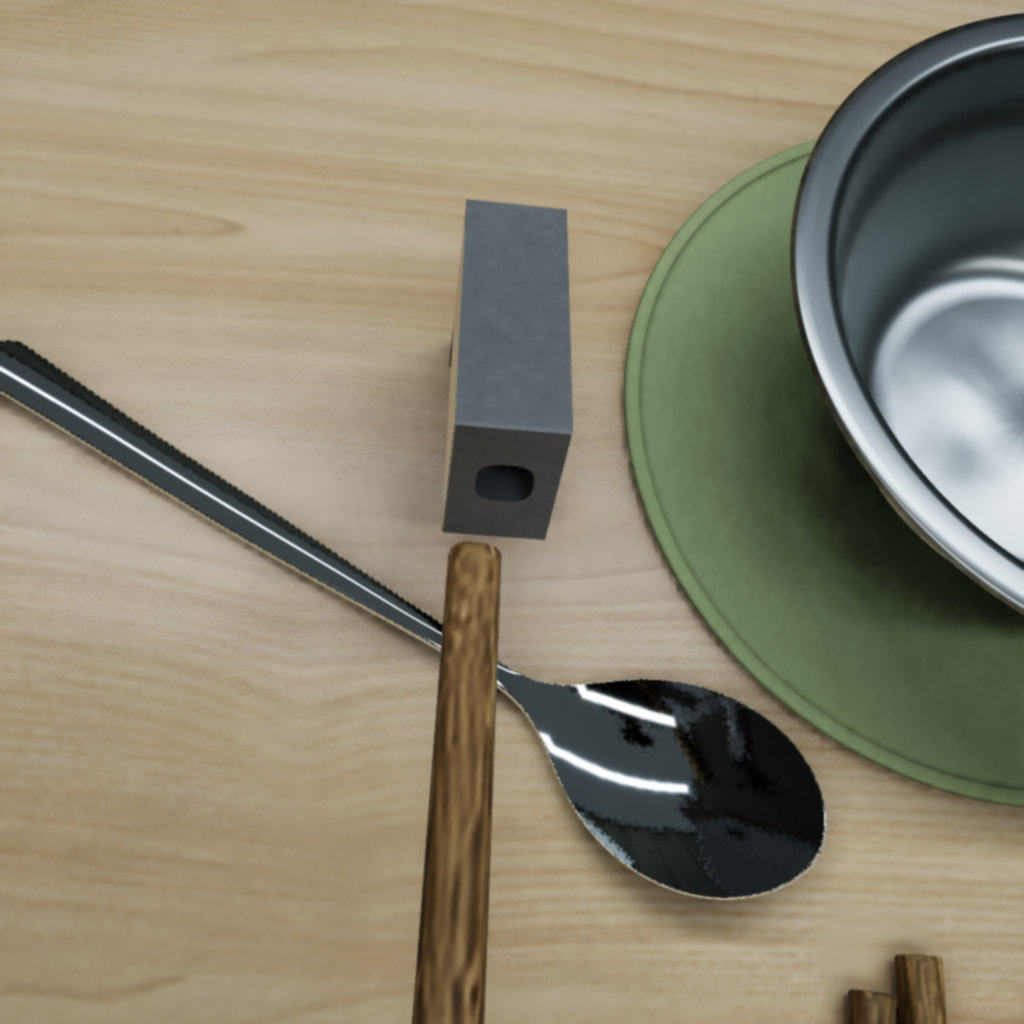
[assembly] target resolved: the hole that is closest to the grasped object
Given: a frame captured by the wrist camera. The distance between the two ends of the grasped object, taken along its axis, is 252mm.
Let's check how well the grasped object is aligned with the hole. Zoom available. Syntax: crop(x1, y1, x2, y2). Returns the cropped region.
crop(190, 100, 820, 730)
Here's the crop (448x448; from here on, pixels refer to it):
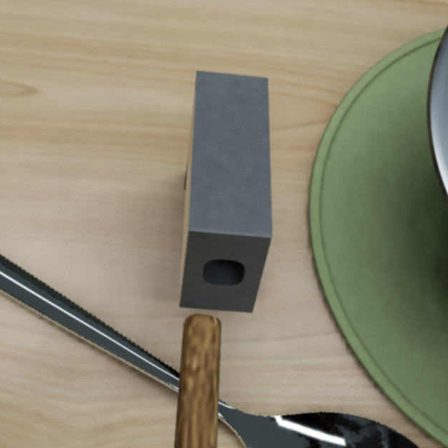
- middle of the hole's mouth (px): (223, 272)
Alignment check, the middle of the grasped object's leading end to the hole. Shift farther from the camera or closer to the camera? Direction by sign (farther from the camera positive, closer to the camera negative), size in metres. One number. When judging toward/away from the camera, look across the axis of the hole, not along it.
0.0146
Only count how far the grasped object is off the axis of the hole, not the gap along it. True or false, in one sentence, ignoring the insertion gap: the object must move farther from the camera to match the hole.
True, it must move farther from the camera.
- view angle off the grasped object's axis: 43°
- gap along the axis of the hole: 0.0242 m
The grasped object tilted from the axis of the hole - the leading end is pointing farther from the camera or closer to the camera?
farther
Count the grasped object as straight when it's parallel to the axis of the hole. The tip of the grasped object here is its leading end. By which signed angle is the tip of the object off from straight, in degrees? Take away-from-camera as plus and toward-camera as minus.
+14°
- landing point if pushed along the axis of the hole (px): (205, 230)
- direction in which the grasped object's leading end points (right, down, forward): [0.01, -0.65, 0.76]
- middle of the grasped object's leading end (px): (202, 326)
